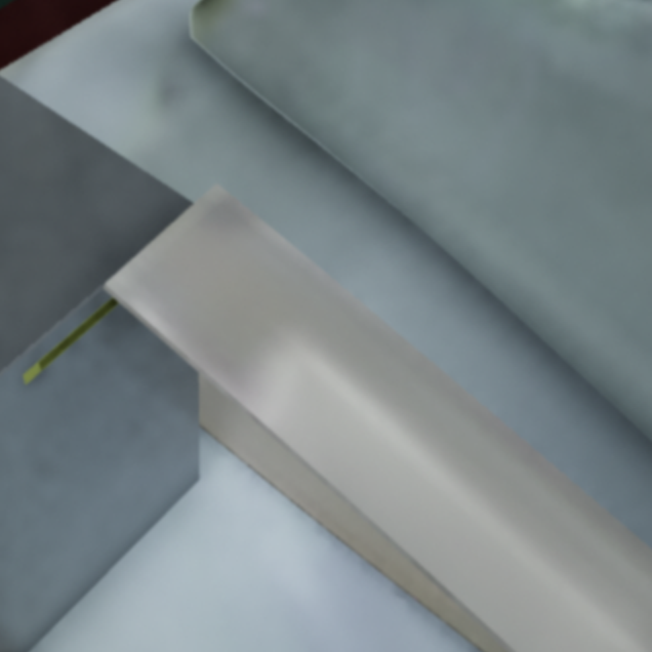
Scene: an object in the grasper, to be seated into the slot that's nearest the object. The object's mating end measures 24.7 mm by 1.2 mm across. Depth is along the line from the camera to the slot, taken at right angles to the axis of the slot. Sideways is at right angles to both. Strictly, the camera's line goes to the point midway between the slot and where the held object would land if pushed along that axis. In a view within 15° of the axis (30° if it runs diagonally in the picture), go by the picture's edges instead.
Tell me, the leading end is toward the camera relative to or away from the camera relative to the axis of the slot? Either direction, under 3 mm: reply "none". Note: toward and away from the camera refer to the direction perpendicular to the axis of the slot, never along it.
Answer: Toward

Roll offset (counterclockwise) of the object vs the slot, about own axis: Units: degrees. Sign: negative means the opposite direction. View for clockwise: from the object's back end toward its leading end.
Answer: -6

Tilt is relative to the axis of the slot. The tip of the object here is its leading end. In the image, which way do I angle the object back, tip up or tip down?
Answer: Tip down

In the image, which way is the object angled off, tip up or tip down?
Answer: Tip up

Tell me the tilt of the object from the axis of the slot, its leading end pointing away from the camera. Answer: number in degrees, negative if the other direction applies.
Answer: -11

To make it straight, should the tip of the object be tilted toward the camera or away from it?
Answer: The tip should be tilted 11° away from the camera.

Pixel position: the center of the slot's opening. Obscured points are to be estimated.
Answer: (104, 310)

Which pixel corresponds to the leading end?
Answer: (159, 231)

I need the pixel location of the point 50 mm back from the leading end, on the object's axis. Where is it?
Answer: (460, 485)

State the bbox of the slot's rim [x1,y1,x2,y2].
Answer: [38, 252, 165, 370]

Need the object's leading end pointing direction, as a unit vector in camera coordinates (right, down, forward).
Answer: [-0.71, -0.62, 0.34]

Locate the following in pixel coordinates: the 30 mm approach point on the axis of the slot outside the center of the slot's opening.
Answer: (269, 436)

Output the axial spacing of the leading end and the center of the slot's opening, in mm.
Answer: 2 mm

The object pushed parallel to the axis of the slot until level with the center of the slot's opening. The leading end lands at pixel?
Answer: (146, 222)

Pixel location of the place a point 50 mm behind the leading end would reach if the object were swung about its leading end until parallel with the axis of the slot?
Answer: (481, 453)

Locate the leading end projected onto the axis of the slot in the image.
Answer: (116, 319)
